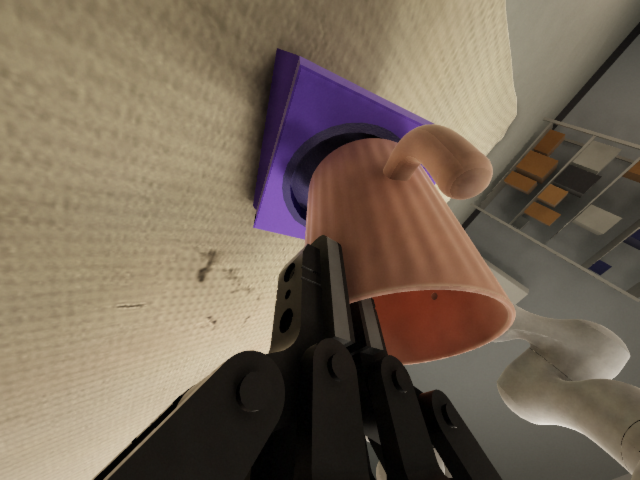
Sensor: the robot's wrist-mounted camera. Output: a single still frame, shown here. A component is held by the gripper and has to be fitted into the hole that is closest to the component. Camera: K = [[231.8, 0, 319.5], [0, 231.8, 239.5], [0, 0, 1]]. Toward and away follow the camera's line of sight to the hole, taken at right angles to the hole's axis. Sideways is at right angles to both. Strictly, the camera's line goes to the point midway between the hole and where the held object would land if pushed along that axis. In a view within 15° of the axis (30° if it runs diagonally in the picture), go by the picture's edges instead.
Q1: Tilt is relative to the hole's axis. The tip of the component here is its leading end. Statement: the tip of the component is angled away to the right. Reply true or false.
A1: true
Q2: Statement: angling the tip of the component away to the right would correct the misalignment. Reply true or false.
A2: false
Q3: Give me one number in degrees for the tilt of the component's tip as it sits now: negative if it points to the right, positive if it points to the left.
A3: -3.3°
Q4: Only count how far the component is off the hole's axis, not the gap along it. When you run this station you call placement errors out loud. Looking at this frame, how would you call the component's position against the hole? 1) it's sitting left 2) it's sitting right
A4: 2
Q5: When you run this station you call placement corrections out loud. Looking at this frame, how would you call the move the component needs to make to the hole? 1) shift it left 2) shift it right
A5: 1
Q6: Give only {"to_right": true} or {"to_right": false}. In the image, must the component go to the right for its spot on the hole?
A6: {"to_right": false}
